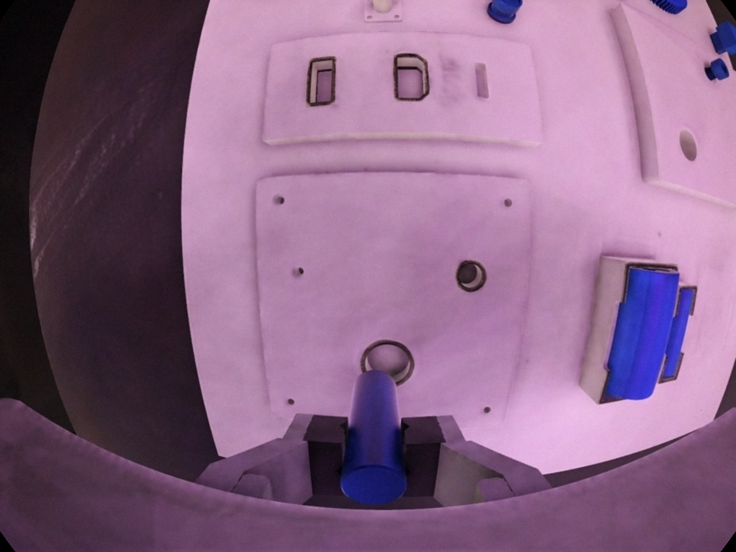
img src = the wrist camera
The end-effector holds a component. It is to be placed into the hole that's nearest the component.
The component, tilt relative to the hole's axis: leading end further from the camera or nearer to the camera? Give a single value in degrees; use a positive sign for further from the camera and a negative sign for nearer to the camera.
-0.8
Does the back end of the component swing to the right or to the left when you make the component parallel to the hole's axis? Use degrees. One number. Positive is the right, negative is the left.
-4.5
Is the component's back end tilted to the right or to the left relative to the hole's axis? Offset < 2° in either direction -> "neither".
Right
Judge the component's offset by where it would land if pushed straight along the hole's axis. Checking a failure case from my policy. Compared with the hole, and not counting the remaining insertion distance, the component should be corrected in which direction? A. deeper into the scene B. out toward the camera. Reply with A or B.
B
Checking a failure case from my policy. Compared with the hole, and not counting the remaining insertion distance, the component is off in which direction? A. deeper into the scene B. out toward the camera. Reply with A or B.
A
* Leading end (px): (374, 387)
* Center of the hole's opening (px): (387, 365)
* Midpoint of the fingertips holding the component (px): (374, 435)
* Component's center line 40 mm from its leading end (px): (373, 462)
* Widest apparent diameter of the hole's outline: 45 px
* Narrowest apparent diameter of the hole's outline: 39 px
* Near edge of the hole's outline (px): (390, 344)
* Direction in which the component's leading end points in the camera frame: [0.03, -0.18, 0.98]
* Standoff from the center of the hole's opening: 15.0 mm
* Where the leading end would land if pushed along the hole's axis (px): (377, 370)
